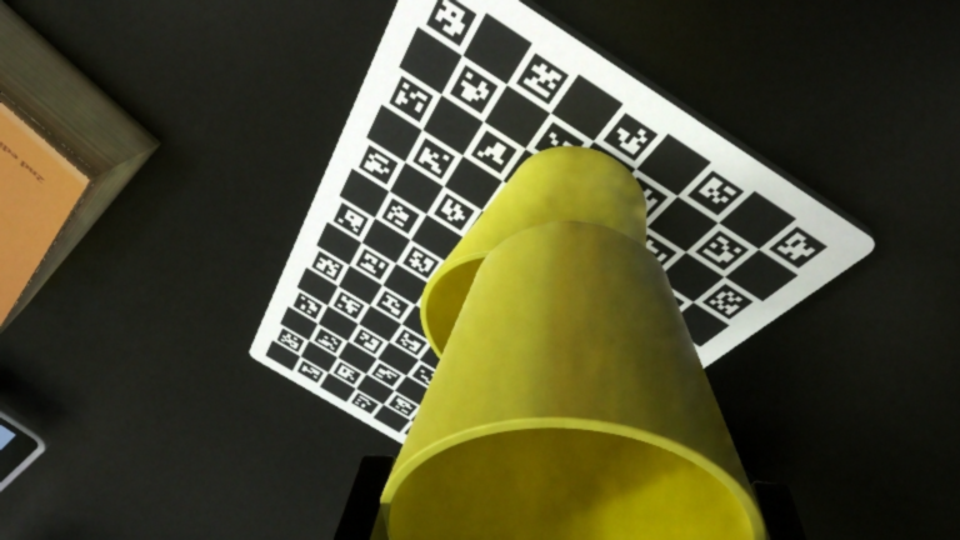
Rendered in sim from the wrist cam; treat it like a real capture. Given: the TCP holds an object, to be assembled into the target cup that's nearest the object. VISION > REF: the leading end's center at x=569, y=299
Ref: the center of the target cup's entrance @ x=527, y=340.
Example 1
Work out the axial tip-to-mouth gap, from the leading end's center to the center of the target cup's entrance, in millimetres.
7.0 mm

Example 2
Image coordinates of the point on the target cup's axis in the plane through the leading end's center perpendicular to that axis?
x=522, y=356

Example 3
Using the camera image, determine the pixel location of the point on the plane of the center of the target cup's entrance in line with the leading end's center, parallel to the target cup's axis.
x=574, y=284

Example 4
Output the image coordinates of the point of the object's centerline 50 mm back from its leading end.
x=567, y=432

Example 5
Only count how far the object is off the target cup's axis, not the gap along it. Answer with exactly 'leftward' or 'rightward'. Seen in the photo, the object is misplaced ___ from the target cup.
rightward

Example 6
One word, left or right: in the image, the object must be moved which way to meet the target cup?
left

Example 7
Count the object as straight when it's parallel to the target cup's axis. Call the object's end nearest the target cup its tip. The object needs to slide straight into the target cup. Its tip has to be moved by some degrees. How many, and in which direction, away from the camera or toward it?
7 degrees, toward the camera.

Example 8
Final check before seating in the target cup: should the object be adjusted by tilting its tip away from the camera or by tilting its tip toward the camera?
It should be adjusted by tilting its tip 7° toward the camera.

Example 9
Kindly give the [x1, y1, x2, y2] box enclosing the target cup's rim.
[427, 257, 637, 411]

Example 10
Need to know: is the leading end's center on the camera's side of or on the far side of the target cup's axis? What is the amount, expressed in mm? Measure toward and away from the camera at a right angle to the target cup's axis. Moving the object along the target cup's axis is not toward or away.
Camera's side, 31.9 mm

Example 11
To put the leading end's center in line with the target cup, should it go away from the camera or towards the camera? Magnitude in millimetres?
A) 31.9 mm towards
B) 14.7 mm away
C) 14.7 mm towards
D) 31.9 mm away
D

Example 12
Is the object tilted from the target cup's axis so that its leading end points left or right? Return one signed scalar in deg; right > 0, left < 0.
-10

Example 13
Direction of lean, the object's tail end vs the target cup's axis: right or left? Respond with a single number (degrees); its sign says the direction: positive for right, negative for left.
10

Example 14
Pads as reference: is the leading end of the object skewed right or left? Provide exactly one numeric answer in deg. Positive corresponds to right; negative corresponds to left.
0

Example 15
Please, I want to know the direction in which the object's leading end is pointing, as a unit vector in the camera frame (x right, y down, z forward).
[0.12, -0.60, 0.79]

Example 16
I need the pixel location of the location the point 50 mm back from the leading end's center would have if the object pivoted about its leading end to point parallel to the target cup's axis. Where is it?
x=526, y=436

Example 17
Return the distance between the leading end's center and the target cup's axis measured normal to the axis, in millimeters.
33.0 mm
